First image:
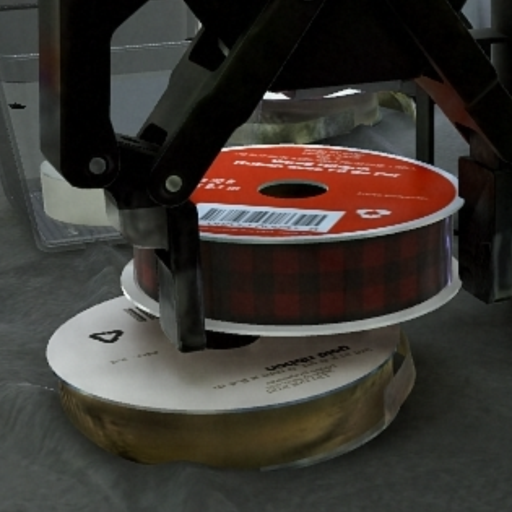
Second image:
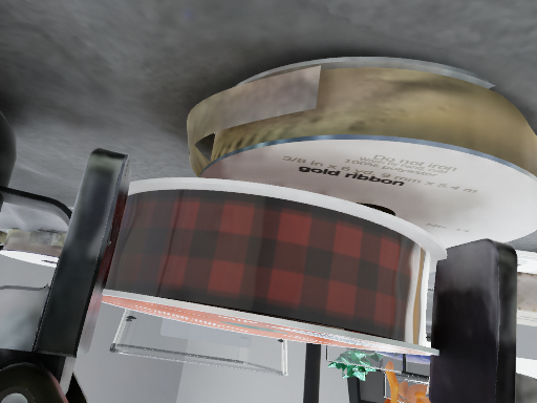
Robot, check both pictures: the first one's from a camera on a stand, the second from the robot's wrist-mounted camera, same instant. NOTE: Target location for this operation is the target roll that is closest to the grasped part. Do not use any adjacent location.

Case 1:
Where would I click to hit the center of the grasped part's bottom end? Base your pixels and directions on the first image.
x=294, y=275
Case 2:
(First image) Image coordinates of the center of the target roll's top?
x=271, y=323
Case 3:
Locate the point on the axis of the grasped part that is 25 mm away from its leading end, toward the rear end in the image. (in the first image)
x=292, y=192
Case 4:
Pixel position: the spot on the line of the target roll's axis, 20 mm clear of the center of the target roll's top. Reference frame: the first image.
x=267, y=257
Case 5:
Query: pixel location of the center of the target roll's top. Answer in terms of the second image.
x=313, y=207
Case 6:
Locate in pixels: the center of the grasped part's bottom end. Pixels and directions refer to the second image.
x=270, y=240
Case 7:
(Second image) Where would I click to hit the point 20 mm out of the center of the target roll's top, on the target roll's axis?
x=305, y=273
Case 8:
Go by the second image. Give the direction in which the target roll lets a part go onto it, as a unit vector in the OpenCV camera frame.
[0.14, -0.94, 0.30]
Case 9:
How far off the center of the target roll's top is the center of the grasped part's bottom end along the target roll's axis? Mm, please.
11.0 mm
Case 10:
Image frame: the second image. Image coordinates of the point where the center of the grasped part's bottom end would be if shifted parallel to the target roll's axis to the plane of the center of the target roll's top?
x=275, y=205
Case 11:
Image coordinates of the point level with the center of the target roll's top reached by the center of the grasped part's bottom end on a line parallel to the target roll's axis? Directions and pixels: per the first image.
x=295, y=310
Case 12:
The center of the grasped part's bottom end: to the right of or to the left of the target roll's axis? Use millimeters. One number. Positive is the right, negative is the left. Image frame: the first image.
+7.3
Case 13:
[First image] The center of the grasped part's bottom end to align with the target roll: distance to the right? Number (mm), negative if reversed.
-7.3
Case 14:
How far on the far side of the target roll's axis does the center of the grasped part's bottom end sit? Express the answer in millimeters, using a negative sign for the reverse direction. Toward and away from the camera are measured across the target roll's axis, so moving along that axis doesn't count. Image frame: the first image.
+9.9
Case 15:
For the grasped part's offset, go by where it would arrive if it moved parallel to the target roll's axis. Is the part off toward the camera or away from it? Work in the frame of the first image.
away
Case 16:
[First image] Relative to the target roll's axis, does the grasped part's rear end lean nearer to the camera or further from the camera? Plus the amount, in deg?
Further, 0.6°
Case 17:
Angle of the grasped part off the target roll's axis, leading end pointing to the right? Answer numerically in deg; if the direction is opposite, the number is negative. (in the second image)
+1.2
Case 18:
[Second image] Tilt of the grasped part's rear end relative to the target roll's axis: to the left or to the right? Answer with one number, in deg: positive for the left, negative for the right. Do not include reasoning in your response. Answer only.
+1.2
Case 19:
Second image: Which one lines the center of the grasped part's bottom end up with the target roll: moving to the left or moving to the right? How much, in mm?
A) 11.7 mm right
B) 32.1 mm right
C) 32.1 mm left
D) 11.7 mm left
A
